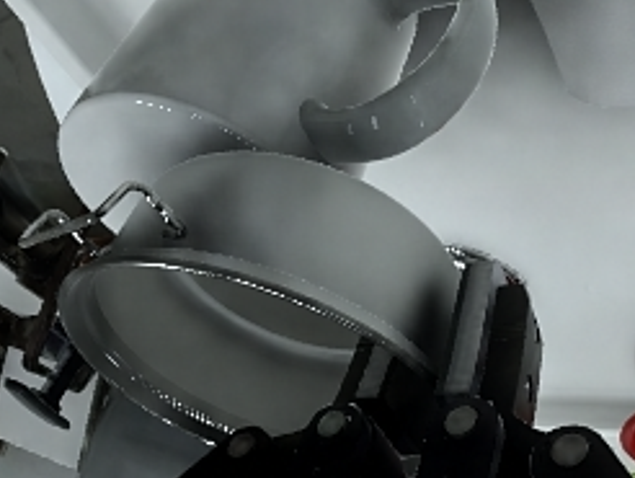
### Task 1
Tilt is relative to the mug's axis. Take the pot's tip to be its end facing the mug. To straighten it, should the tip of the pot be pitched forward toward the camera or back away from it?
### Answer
The tip should be pitched forward toward the camera.

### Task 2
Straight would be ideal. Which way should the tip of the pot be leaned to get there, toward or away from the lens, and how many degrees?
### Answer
Toward the lens, 5°

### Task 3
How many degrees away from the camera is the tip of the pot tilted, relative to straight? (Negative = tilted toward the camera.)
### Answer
5°

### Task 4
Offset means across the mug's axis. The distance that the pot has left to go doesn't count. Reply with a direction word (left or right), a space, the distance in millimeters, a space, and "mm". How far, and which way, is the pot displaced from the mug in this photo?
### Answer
right 34 mm

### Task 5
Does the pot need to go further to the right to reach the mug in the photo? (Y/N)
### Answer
N
